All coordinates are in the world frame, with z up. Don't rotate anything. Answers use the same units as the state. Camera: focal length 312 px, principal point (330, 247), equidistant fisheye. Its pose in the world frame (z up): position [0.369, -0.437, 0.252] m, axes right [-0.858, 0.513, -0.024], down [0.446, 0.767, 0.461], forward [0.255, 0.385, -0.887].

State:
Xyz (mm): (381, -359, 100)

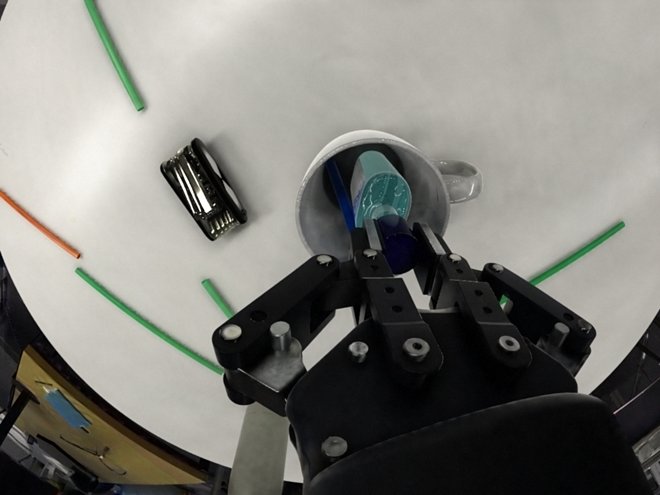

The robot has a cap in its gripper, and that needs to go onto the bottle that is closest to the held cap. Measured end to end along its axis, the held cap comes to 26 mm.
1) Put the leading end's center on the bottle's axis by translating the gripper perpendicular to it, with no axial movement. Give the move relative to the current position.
(-1, -4, 0)
